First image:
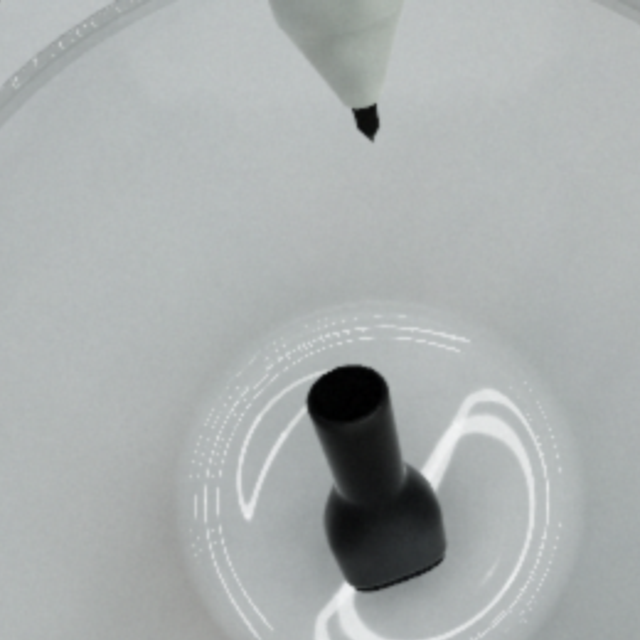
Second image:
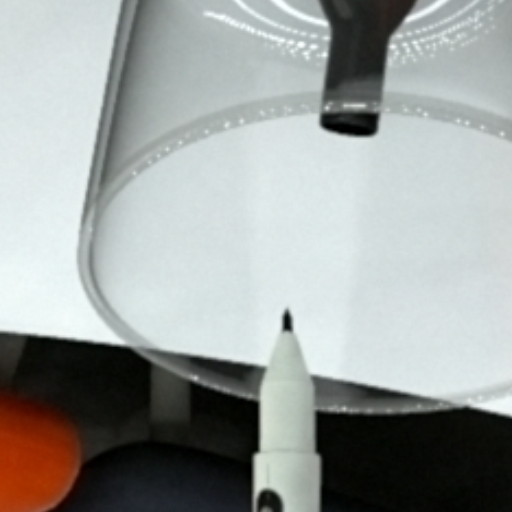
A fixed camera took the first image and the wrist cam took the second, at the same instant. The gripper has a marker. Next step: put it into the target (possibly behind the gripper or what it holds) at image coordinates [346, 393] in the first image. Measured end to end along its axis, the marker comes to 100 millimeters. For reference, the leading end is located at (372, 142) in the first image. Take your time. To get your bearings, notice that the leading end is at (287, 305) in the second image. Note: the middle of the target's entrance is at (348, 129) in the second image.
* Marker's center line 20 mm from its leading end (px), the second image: (287, 421)

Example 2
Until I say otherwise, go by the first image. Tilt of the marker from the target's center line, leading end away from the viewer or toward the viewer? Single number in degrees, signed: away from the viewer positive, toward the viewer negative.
+14

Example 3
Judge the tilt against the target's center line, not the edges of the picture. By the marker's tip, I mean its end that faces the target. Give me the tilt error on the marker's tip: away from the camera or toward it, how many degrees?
Away from the camera, 14°
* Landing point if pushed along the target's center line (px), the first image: (417, 400)
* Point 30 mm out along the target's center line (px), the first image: (283, 183)
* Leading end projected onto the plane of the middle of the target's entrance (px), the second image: (311, 115)

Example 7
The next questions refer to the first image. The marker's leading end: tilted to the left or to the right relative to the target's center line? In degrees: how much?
3° right

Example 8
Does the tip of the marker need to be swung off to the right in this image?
No.

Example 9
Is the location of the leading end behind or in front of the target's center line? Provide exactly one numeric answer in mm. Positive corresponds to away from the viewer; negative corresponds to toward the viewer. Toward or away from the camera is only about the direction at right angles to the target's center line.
-3.6

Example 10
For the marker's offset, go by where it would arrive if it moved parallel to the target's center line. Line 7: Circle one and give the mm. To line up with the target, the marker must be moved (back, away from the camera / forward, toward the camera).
Back, away from the camera, 3.6 mm

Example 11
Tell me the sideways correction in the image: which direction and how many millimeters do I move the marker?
Left, 8.0 mm

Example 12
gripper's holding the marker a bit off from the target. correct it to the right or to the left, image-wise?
to the left
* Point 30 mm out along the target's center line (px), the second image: (327, 292)

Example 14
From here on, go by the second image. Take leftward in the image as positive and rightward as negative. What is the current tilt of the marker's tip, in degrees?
8°

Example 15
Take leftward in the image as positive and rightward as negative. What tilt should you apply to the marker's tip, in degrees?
-8°
